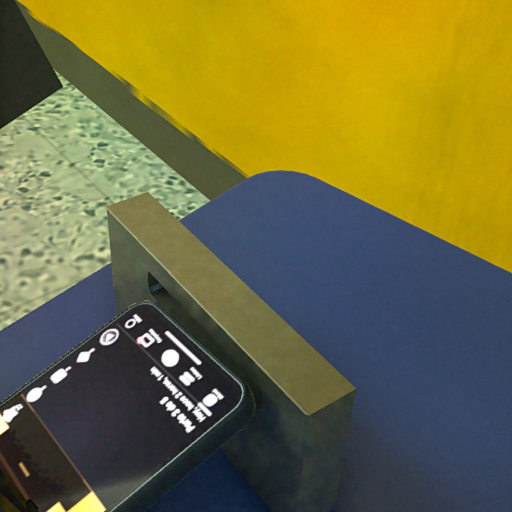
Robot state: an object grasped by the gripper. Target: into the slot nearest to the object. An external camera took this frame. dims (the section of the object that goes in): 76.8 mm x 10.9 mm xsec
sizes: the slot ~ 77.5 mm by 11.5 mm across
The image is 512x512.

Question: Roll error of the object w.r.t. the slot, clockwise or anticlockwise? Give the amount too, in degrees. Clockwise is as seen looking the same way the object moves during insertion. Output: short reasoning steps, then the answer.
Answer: Across its leading end, its midline runs from x=158, y=305 to x=256, y=394
Matched to the slot, that would run from x=154, y=297 to x=260, y=402
So it's rolled about 8° anticlockwise
Answer: 8° anticlockwise
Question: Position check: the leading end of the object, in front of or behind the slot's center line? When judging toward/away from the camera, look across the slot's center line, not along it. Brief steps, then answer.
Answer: Leading end at x=203, y=346, slot at x=200, y=337
Gap along the axis ≈ 2.0 mm
Pushed straight in, it lands at x=208, y=344
Its miss has a component of 4.1 px toward the viewer
Scale that way ≈ 1.05 px/mm
Offset = 4.1 / 1.05 = 3.9 mm
Answer: In front
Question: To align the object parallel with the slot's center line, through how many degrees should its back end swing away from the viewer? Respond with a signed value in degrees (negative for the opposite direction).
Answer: -12
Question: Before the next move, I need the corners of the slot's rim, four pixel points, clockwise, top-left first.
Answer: x=147, y=269, x=262, y=392, x=261, y=414, x=148, y=291
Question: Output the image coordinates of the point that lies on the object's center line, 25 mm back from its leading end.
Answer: x=149, y=389
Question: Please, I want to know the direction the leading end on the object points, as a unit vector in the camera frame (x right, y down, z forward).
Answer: [0.76, -0.58, 0.29]
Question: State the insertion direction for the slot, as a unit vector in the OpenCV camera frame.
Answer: [0.81, -0.34, 0.48]
